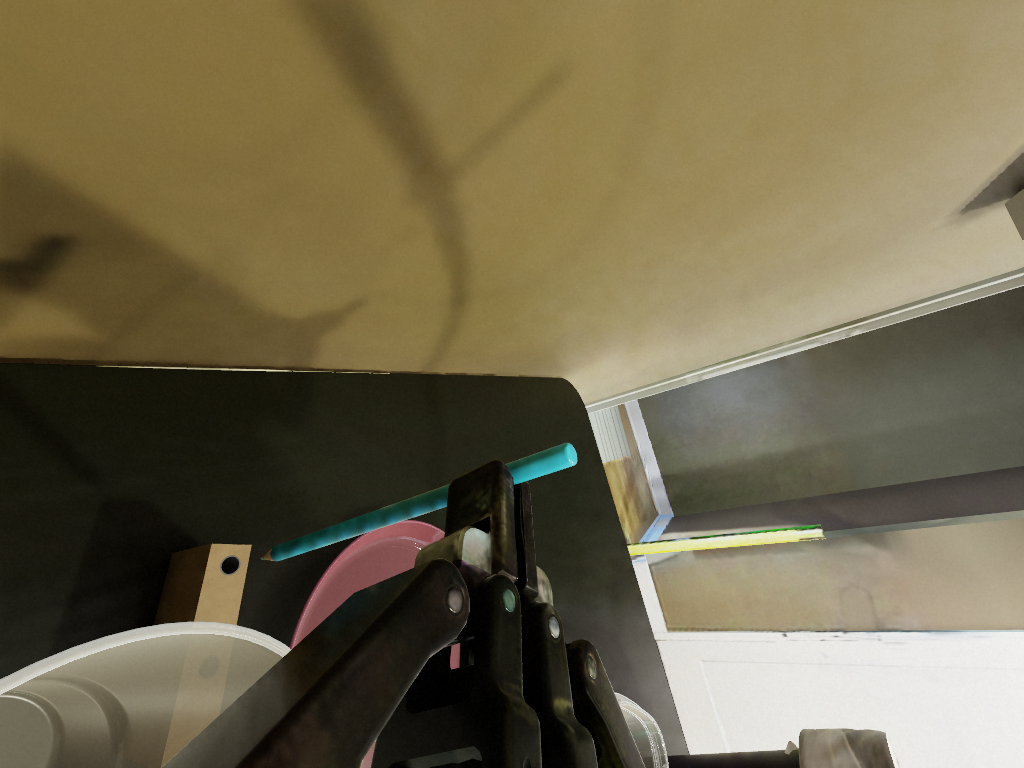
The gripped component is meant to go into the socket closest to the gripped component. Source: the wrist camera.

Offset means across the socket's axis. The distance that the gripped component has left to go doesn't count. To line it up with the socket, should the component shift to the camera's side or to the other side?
the camera's side
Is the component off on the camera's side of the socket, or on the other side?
the other side
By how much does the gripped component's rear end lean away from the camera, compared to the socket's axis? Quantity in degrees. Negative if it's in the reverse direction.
1
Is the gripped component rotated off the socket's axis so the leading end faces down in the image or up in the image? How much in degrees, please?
4° down
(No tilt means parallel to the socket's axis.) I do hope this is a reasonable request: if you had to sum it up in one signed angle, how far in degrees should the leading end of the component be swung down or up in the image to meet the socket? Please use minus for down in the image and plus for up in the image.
+4°
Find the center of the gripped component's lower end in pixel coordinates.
(261, 558)
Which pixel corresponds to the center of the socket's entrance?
(230, 565)
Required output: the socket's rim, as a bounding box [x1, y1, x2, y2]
[221, 556, 239, 573]
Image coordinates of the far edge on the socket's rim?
(239, 563)
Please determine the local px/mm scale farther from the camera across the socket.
2.2
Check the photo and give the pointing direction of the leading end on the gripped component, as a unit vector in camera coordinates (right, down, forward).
[-0.81, 0.37, 0.46]
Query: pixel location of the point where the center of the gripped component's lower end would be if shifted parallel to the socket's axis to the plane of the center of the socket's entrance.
(241, 562)
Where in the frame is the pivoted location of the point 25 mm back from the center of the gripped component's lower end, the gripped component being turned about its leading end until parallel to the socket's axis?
(289, 553)
